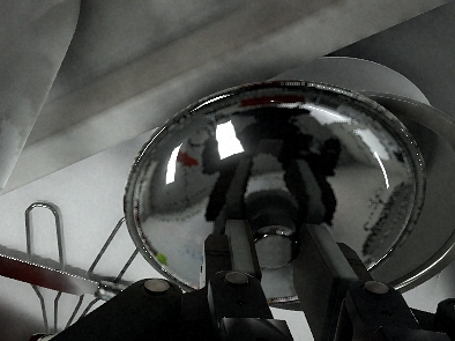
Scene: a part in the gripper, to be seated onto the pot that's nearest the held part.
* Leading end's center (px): (268, 209)
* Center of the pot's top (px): (327, 223)
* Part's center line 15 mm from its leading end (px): (272, 242)
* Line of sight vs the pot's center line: 45 degrees
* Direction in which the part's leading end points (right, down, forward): [0.06, -0.69, 0.72]
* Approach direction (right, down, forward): [0.08, -0.69, 0.72]
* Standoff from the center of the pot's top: 2.6 mm
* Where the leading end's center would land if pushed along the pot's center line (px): (268, 204)
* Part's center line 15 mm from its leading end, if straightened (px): (271, 242)
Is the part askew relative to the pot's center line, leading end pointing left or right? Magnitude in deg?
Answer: Left, 1 degree
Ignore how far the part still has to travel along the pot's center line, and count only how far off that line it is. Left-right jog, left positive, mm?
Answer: -18.1 mm
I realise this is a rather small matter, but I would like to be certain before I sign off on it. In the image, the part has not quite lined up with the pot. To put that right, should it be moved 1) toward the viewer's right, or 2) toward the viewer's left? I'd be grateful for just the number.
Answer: 1
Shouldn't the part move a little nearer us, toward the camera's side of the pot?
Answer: No
